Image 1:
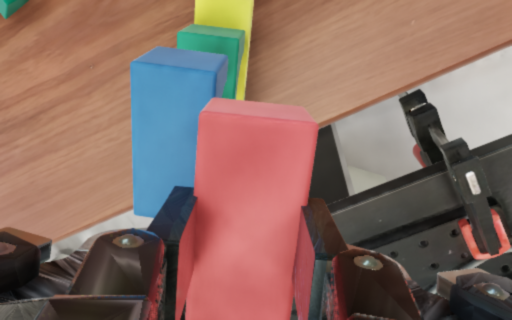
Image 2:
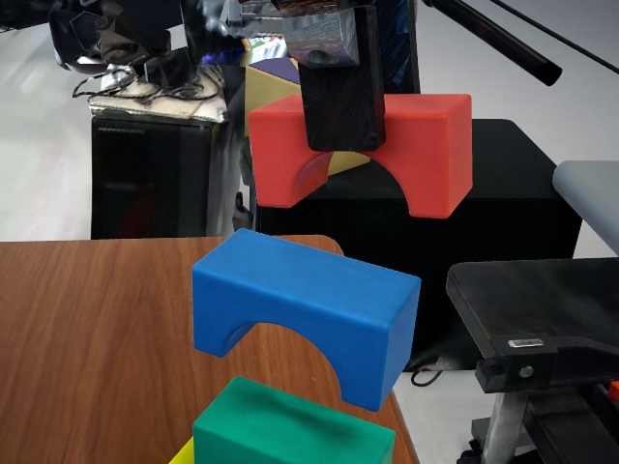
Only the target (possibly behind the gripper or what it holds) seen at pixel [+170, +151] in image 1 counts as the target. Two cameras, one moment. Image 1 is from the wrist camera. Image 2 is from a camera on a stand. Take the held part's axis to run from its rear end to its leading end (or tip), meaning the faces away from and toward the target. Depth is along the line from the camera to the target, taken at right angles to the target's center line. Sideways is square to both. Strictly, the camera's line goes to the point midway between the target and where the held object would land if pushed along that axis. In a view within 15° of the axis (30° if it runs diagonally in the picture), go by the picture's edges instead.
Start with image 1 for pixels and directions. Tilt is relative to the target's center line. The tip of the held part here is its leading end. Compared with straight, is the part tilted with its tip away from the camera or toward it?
It's tilted with its tip away from the camera.
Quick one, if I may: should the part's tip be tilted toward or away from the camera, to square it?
Toward
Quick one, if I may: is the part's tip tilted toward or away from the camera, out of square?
Away
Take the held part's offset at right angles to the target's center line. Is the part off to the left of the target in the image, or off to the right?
It's off to the right.
